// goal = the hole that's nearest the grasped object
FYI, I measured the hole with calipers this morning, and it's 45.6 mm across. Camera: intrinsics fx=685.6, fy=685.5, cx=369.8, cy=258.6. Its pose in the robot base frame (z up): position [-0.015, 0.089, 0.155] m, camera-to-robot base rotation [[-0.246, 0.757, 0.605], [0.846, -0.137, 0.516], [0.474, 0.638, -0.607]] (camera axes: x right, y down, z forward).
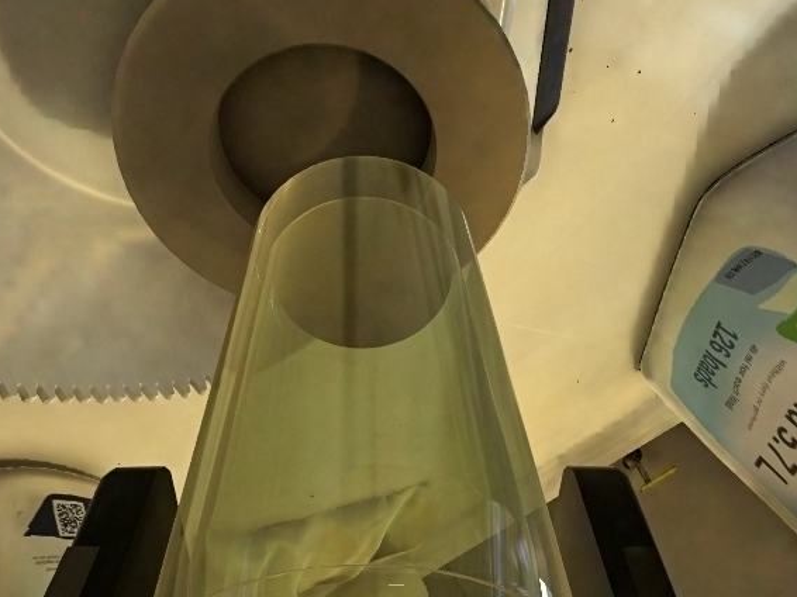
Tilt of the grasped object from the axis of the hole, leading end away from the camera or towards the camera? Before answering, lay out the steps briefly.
If it were straight, the grasped object would be seen about 35° from end-on
It's seen about 31° from end-on
Its back end leans 35 - 31 = 4° towards the camera, so its leading end points away from the camera
Final answer: Away
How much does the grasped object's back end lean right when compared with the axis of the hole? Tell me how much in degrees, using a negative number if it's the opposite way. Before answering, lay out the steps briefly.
Leading end at (362, 253)
50 mm back along its center line: (362, 433)
If it were straight, that would be at (363, 448)
The difference has a component of 1.8 px left
At about 6.94 px/mm, that's 1.8 / 6.94 = 0.3 mm
Its back end leans asin(0.3 / 50) = 0° that way
Final answer: 0
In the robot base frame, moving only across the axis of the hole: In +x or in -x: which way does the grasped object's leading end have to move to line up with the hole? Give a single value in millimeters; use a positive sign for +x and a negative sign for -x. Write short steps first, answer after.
Move right ≈ -8.6 mm, along [-0.19, 0.86, 0.47]
Move away from the camera ≈ -17.0 mm, along [0.98, 0.14, 0.15]
x: -8.6 × -0.19 + -17.0 × 0.98 = -15.0 mm
Final answer: -15.0
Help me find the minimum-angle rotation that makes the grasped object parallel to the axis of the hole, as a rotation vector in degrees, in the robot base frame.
[-1, 3, 2]
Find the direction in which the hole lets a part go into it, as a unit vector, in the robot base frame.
[0.06, 0.49, -0.87]
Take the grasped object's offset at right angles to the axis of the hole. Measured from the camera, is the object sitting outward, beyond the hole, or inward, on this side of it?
Outward
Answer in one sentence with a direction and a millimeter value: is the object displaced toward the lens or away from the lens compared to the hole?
It is displaced 17.0 mm away from the lens.
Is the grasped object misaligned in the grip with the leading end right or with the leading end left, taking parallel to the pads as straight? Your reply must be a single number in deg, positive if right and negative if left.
-1
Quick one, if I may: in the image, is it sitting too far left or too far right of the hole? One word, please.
right
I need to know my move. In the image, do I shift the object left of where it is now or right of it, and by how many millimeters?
Left of it, 8.6 mm
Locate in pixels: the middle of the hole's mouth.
(323, 156)
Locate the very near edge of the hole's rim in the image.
(325, 43)
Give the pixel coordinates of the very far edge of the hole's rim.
(321, 250)
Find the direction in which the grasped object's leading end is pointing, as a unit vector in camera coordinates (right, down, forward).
[-0.01, -0.52, 0.85]
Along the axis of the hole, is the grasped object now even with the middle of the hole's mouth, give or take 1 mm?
No
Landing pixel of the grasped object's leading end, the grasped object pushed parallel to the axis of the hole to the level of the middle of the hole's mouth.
(361, 229)
